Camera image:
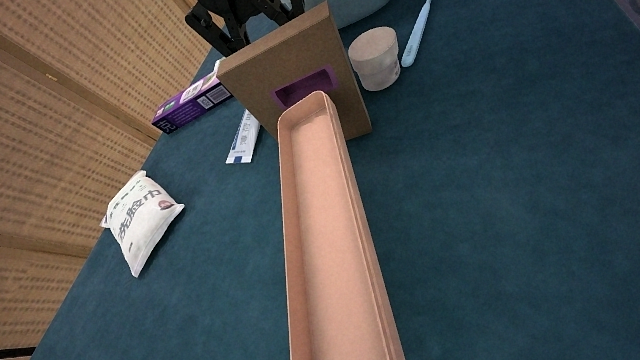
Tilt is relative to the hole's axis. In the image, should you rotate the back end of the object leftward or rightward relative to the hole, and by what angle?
Leftward, 5°
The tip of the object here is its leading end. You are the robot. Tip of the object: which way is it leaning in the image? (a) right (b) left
b
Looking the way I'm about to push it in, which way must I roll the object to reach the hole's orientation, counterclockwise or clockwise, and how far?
Clockwise, 8°.
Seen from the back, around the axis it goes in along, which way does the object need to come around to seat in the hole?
Clockwise
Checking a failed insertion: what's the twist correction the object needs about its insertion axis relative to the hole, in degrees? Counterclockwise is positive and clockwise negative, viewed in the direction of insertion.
-8°
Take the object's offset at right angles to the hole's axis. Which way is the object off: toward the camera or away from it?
Away from the camera, 4.5 mm.
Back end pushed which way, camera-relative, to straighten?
Away from the camera.
